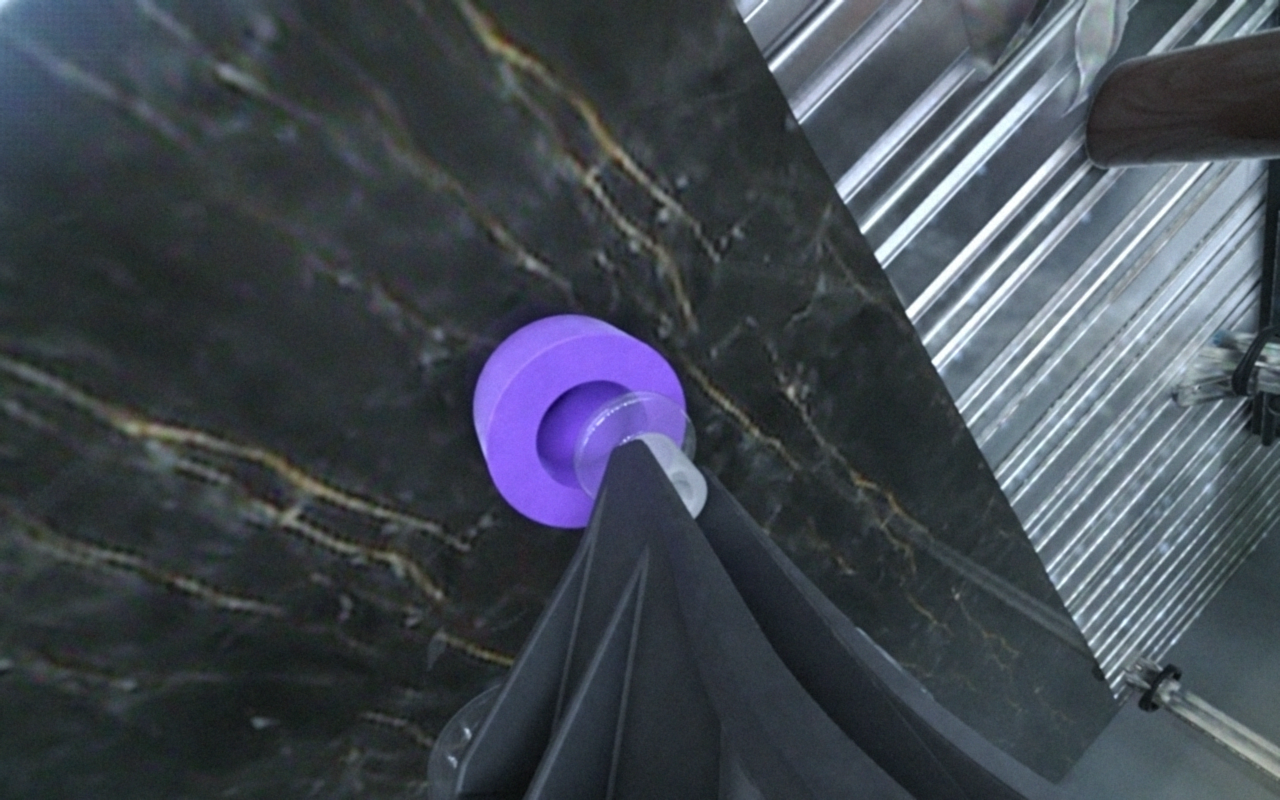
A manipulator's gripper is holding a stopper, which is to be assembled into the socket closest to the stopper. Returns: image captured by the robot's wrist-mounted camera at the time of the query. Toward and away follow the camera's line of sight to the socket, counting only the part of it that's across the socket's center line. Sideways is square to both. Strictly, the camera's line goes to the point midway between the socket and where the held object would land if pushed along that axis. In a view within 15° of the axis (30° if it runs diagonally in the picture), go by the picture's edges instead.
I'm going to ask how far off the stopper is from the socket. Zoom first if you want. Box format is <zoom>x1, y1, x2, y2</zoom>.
<zoom>490, 340, 780, 630</zoom>
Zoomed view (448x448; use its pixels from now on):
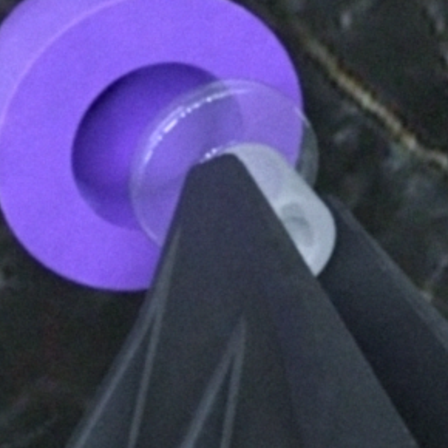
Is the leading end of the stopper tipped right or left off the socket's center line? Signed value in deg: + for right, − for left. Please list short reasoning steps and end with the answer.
Leading end at (220, 166)
10 mm back along its center line: (238, 190)
If it were straight, that would be at (241, 188)
The difference has a component of 3.0 px left
At about 5.45 px/mm, that's 3.0 / 5.45 = 0.6 mm
Its rear end leans asin(0.6 / 10) = 3° that way, so its leading end points right
Final answer: 3
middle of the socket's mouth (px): (161, 149)
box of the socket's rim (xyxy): [71, 61, 244, 231]
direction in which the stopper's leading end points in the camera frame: [-0.36, -0.35, 0.86]
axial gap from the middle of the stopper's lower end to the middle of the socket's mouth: 16.7 mm
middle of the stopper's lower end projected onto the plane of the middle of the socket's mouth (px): (189, 135)
